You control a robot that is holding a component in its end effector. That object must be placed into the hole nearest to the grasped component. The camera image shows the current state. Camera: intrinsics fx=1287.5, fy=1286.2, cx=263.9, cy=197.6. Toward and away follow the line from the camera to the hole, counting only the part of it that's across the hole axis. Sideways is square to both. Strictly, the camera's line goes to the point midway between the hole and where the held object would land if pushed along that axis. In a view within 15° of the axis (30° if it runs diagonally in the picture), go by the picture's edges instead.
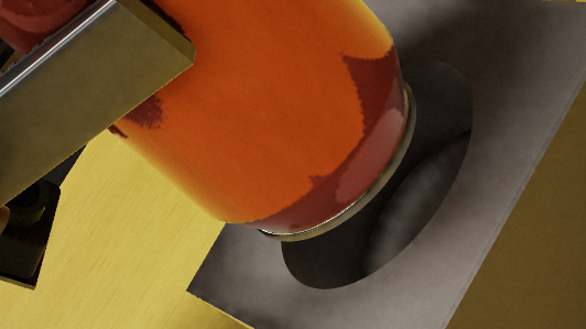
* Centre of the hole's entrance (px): [371, 172]
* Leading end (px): [330, 155]
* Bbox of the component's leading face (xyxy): [249, 73, 416, 242]
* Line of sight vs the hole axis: 58°
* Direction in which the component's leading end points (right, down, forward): [0.62, 0.57, 0.54]
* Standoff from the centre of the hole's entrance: 10.0 mm
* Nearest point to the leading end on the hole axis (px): [344, 152]
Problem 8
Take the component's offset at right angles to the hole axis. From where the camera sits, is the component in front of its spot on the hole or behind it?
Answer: behind
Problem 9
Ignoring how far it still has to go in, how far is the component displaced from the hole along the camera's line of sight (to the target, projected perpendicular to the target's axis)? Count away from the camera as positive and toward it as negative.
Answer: +4.7 mm
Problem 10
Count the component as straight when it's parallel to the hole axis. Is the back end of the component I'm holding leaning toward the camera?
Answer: Yes.
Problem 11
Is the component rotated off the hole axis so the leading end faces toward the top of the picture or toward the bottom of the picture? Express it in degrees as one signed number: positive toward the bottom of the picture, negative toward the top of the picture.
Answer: +7
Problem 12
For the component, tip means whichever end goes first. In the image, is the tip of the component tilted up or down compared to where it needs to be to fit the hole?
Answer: down
